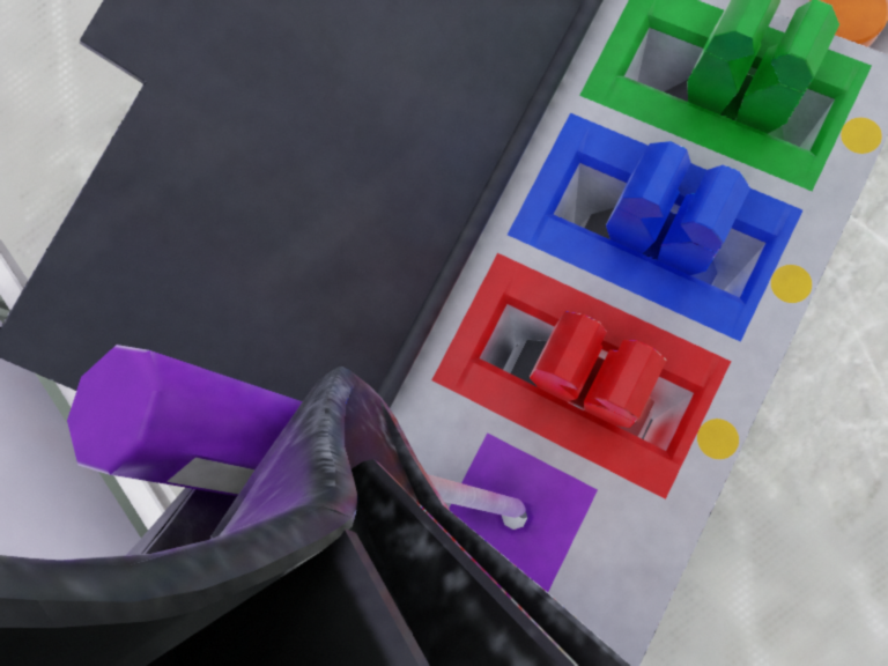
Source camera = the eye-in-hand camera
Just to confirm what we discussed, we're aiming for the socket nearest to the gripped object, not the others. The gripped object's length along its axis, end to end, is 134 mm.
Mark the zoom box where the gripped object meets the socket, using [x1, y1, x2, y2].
[450, 450, 570, 570]
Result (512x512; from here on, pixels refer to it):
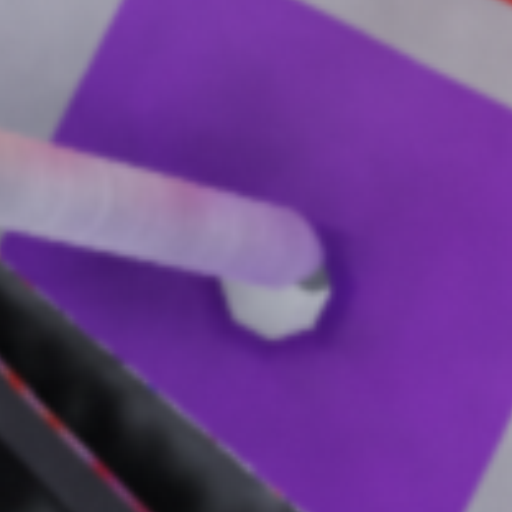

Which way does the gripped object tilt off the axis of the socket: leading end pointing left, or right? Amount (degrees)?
Right, 22 degrees

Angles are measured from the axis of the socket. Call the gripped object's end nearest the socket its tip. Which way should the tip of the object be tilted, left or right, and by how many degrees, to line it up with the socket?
Left, 22 degrees

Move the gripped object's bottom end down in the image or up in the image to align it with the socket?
Down

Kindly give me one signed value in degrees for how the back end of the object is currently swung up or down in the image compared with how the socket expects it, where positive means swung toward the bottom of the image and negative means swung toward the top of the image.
-7°

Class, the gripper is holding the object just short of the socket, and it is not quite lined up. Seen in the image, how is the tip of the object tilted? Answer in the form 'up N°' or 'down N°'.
down 7°

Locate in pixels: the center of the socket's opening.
(273, 284)

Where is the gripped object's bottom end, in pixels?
(304, 255)

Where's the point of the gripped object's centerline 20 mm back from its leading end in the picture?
(163, 219)

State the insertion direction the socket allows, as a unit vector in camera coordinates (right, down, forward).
[0.13, 0.18, 0.97]

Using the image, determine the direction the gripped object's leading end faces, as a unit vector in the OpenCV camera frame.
[0.49, 0.28, 0.82]

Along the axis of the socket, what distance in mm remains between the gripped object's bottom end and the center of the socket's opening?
Can't tell exactly when looking along the axis: probably 0 to 18 mm. A side view would help.

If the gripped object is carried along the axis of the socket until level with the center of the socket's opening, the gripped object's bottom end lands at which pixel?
(306, 253)

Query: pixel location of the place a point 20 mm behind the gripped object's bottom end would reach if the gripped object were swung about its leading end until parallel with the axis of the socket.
(292, 264)
